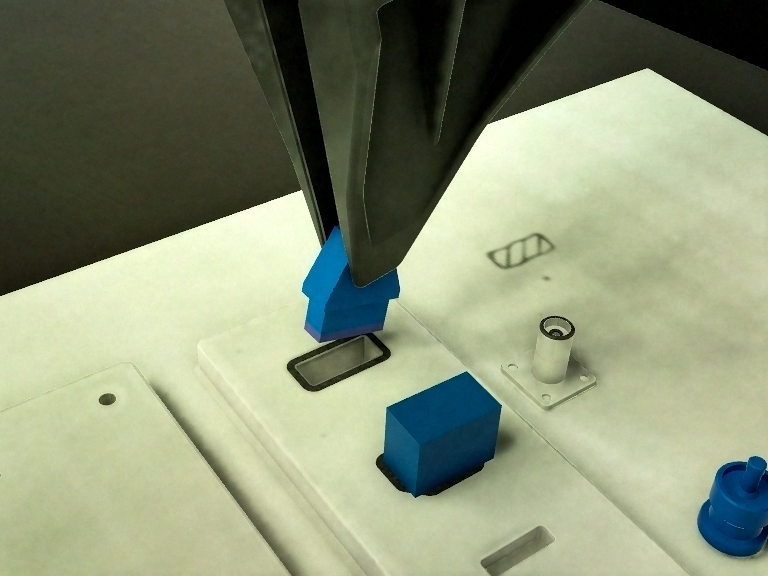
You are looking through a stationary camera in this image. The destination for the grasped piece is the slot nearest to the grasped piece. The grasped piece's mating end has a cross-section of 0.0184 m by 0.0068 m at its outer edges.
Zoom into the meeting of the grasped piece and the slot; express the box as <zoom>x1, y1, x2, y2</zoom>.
<zoom>250, 240, 410, 400</zoom>
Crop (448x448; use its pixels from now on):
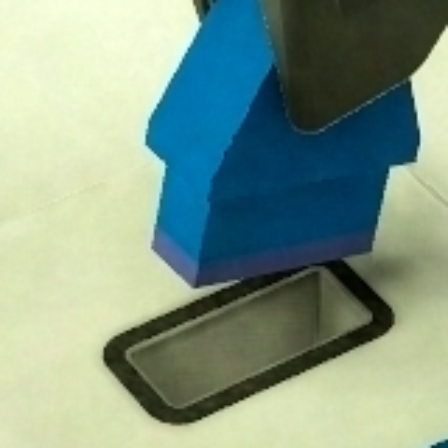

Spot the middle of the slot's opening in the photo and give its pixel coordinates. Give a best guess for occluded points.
[249, 335]

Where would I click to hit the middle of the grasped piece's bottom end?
[262, 250]

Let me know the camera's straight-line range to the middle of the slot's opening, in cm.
25.3 cm

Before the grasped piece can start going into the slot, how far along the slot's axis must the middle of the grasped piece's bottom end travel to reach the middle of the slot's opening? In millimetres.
6 mm

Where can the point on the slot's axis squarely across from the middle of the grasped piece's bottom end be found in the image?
[250, 279]

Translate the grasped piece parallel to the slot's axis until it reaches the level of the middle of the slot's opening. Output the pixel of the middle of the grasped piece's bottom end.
[261, 306]

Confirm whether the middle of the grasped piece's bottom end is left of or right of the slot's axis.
right

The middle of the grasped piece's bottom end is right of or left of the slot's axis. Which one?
right

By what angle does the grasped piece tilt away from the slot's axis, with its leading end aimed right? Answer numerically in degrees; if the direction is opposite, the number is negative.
-8.5

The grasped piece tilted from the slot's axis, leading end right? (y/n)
no

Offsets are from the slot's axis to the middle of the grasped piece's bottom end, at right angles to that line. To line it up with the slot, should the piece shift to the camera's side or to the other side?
the camera's side

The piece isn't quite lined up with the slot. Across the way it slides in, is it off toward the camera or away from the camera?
away

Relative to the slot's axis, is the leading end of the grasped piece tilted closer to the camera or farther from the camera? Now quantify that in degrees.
closer, 11.4 degrees

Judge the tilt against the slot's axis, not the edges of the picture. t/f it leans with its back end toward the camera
false

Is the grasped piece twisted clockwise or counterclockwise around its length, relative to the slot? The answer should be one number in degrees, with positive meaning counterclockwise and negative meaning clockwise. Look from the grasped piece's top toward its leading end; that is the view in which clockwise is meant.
-0.7

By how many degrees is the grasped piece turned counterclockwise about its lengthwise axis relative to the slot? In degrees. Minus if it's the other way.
-0.7
